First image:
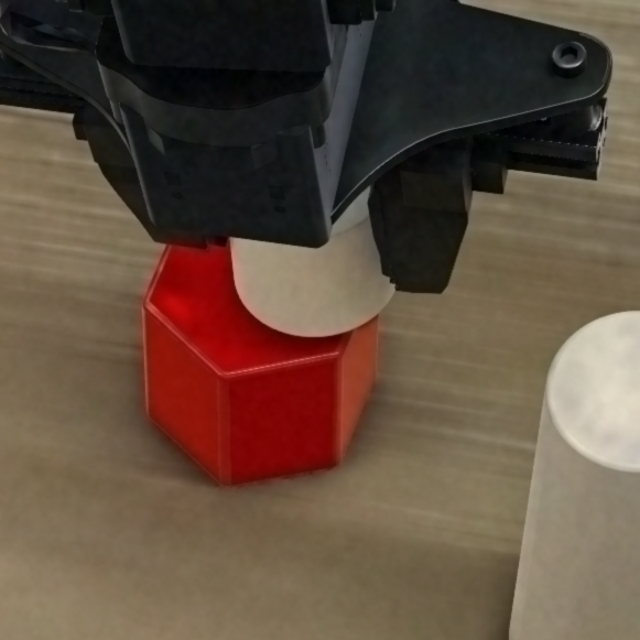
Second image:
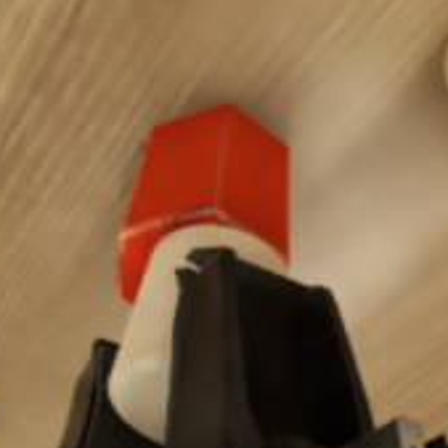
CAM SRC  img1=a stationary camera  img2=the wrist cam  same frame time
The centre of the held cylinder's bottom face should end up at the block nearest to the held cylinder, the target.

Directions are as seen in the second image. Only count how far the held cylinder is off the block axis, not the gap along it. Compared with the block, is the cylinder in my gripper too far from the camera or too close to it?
It's too close to the camera.
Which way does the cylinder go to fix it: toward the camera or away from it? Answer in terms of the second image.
Away from the camera, 9.1 mm.
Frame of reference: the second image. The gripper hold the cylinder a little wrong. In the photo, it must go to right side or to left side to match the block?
Left side
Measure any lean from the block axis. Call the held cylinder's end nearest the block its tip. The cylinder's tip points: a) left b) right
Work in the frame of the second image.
b
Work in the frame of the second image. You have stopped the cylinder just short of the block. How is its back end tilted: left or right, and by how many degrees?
Left, 5°
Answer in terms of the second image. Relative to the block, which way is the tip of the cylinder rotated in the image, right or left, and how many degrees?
Right, 5 degrees
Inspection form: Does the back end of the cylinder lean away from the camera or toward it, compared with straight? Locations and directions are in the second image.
The back end leans 2° away from the camera.
